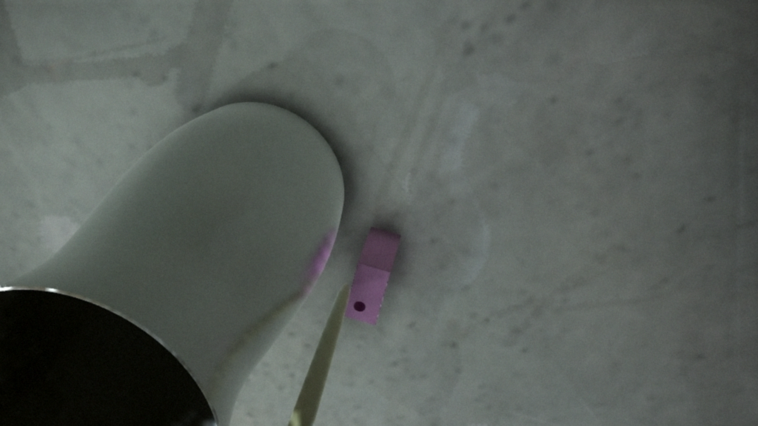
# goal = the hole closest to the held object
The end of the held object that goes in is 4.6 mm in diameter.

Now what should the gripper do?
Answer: Swing the held object's tail end 17 degrees further from the camera, pivoting on its leading end. Move the held object 8.4 mm to the right and 9.3 mm further from the camera. Then push it straight in.
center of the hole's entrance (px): (359, 306)
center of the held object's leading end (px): (346, 285)
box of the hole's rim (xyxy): [353, 301, 365, 311]
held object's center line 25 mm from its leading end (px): (340, 303)
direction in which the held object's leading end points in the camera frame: [0.05, -0.18, 0.98]
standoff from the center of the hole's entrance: 1.9 mm
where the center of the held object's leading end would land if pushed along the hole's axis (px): (347, 283)
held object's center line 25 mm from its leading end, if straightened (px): (334, 318)
